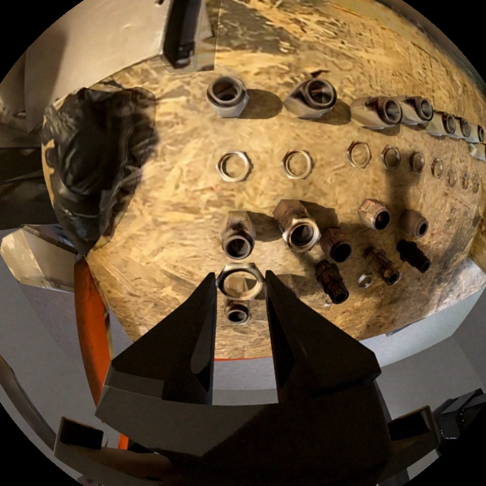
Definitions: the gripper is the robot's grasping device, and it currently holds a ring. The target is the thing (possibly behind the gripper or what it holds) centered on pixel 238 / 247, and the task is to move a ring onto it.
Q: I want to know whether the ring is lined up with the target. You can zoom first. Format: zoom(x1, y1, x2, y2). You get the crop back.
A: zoom(180, 220, 280, 320)
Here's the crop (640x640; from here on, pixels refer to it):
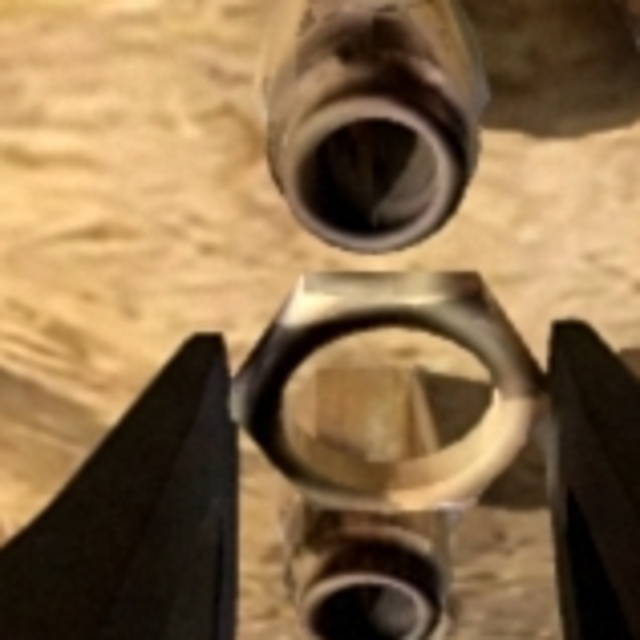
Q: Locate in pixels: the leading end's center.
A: (390, 385)
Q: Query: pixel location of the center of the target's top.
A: (374, 175)
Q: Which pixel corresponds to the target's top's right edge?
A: (469, 170)
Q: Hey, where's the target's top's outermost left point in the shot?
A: (279, 179)
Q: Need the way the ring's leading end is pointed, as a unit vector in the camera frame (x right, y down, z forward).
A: [-0.03, -0.50, 0.87]
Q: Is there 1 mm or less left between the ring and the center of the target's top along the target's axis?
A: no
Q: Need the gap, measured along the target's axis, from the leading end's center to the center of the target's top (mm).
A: 35
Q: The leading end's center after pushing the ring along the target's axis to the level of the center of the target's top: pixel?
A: (380, 189)
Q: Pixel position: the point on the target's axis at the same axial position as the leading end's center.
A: (383, 369)
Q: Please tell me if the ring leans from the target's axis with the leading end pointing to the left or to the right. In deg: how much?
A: 0.9° right
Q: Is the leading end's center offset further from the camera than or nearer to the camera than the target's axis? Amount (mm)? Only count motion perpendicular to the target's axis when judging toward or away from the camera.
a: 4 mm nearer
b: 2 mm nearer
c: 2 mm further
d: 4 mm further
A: c
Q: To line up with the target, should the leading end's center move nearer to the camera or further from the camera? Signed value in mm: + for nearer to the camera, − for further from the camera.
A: 2
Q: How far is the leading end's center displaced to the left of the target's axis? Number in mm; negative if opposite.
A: -1
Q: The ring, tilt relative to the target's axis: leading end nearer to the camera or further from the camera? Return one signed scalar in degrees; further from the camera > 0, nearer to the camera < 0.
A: -1.8
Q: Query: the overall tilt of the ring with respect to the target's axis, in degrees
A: 2.0
